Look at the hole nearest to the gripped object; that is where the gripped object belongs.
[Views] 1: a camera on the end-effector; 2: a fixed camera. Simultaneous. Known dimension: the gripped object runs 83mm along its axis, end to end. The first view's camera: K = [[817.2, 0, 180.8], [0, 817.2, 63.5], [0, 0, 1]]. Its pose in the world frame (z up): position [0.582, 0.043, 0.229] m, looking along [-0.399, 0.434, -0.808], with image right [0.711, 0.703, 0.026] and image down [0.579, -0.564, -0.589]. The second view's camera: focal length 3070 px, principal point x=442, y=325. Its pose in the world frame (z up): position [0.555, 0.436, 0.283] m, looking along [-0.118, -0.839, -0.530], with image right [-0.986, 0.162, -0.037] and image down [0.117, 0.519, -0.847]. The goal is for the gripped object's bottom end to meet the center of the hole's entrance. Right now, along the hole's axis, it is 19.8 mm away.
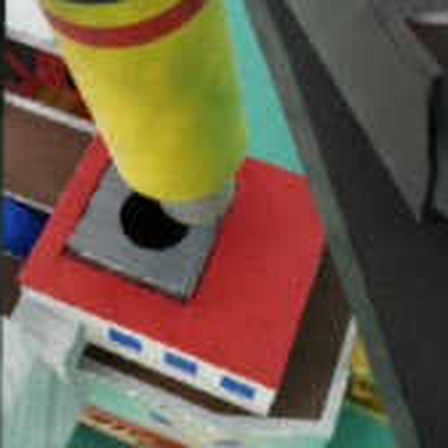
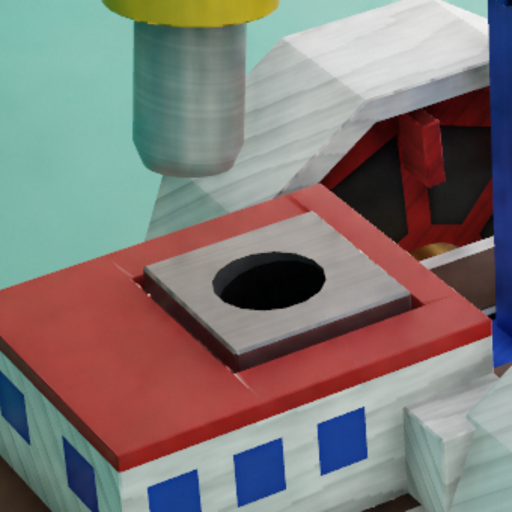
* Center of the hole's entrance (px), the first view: x=155, y=216
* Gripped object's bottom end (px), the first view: x=198, y=195
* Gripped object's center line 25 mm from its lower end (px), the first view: x=176, y=126
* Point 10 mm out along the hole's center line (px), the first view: x=155, y=194
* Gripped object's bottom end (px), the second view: x=188, y=162
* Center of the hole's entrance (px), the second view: x=269, y=280
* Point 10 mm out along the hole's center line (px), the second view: x=263, y=214
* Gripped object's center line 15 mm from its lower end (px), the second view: x=189, y=48
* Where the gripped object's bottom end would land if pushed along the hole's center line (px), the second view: x=200, y=296
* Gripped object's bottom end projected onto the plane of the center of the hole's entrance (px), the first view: x=194, y=240
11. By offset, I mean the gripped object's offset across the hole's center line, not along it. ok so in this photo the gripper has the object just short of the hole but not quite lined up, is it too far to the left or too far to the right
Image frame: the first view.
too far to the right
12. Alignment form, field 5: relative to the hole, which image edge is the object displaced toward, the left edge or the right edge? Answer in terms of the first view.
Right edge
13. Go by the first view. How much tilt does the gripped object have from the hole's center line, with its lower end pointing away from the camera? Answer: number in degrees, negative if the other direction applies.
+2
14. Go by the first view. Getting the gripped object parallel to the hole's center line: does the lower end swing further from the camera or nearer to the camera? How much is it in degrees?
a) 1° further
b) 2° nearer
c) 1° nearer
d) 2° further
b
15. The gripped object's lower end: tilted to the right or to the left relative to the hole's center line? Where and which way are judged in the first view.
Right
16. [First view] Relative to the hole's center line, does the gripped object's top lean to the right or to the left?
Left
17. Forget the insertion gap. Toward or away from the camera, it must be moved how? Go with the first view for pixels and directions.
Away from the camera
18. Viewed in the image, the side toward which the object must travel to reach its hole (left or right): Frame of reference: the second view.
Right
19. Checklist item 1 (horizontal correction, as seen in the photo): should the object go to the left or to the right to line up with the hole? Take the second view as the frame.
Right
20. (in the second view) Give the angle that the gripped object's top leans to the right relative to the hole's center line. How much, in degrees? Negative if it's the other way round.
+6
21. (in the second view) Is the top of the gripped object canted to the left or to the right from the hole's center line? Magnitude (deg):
6° right
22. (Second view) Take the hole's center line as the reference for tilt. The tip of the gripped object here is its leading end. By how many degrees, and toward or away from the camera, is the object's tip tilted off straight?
9 degrees, toward the camera.
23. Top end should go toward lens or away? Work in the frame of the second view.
toward
